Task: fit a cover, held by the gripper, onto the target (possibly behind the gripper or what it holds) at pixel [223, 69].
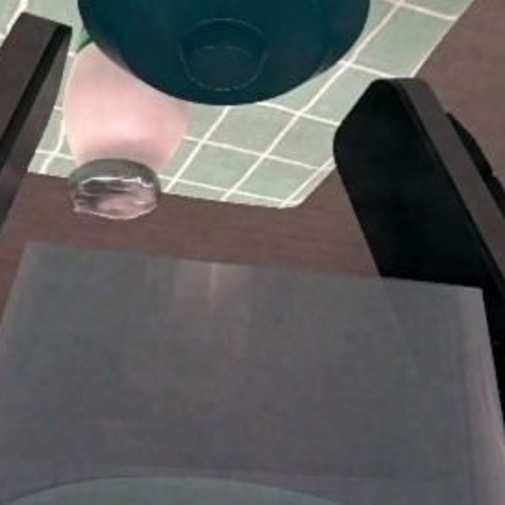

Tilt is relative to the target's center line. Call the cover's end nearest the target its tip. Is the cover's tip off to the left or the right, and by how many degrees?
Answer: The right, 6°
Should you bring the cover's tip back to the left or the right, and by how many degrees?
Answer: The left, 6°
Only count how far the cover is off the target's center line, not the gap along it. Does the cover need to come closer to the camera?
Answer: Yes.
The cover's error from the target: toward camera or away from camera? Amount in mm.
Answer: Away from camera, 2.5 mm.
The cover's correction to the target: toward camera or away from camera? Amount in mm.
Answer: Toward camera, 2.5 mm.
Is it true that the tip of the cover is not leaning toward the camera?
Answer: No
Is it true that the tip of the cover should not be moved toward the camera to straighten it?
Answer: Yes
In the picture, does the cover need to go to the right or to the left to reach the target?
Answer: It needs to go to the left.
